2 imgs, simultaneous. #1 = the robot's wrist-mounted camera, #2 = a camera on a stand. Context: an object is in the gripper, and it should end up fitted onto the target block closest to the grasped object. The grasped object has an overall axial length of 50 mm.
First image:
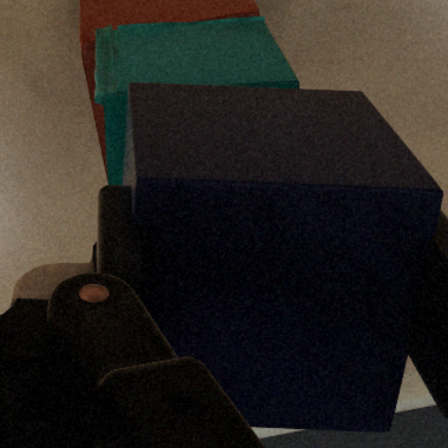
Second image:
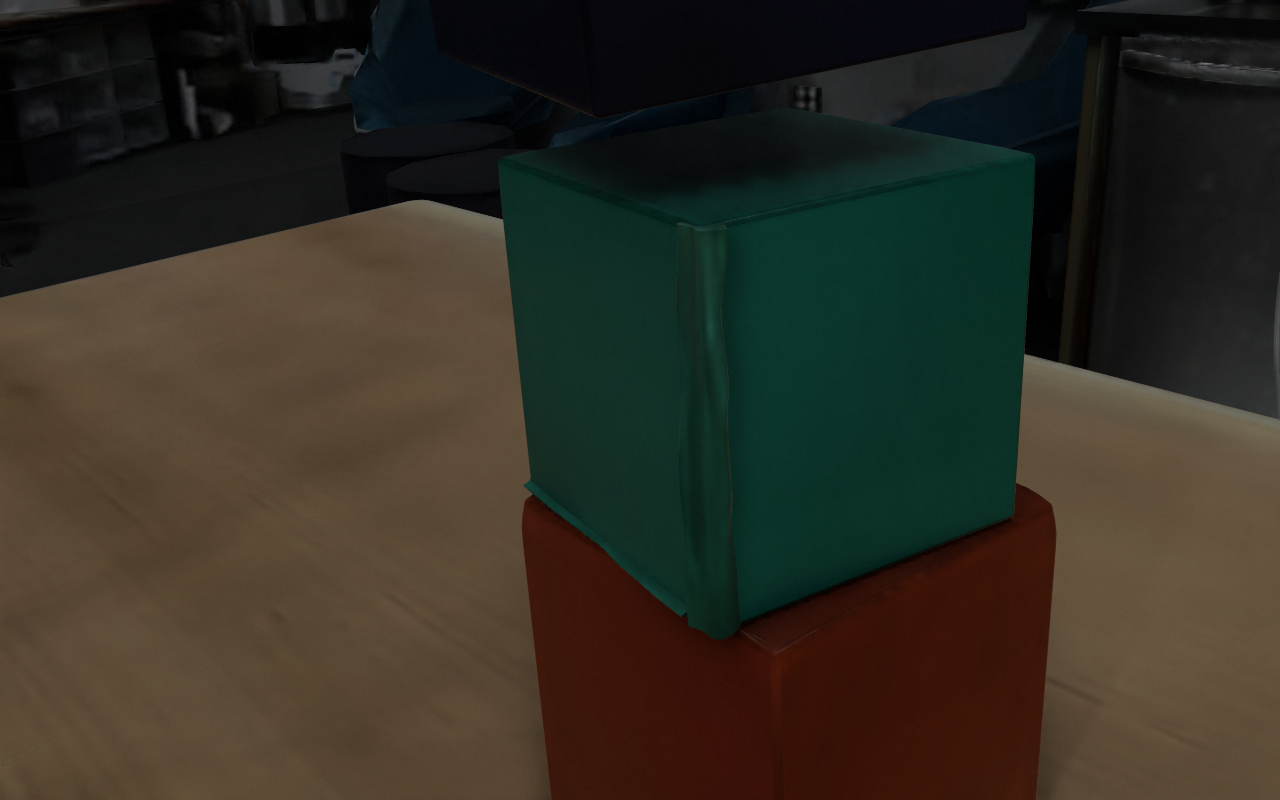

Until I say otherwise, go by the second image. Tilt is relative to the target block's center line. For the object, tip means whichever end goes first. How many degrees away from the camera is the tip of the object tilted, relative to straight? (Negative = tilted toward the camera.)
3°
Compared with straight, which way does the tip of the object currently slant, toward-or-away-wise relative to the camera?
Away from the camera
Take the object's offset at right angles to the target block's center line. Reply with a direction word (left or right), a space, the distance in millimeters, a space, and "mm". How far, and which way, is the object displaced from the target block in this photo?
left 5.1 mm
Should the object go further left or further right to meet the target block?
right
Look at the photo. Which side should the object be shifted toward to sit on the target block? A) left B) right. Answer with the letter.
B
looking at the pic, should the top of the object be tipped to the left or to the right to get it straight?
right
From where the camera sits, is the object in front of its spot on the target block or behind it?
behind
